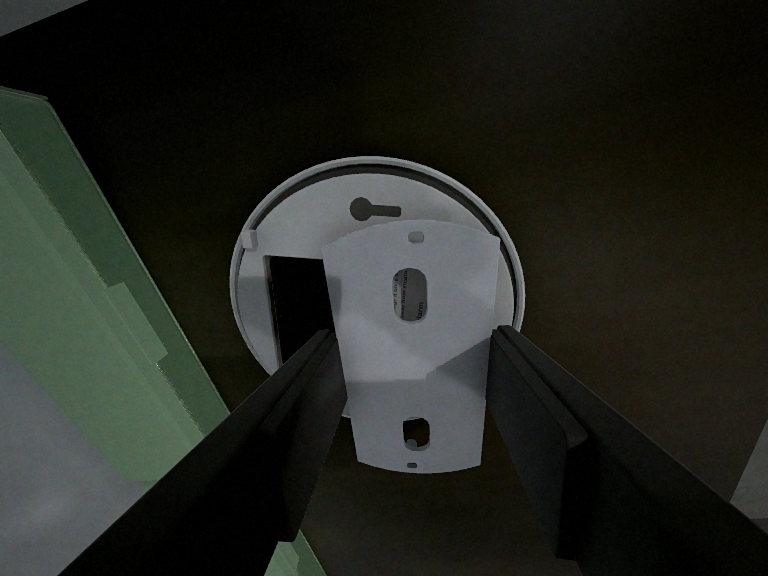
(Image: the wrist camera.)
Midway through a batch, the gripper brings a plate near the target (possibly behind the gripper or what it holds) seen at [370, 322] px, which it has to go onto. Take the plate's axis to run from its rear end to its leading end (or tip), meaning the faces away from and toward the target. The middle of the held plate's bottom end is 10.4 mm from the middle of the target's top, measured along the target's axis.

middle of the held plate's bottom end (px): (413, 362)
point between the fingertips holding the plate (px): (413, 365)
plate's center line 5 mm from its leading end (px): (413, 373)
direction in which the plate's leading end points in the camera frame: [0.08, -0.39, 0.92]
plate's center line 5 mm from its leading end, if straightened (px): (413, 373)
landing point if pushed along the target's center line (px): (412, 343)
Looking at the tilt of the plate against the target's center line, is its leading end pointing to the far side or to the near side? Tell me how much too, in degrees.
1° to the far side
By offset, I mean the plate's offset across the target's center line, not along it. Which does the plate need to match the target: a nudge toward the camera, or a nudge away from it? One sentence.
It needs a nudge toward the camera.
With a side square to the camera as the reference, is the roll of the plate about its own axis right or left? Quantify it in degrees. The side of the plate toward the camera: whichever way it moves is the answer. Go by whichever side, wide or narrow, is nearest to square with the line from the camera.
2° right
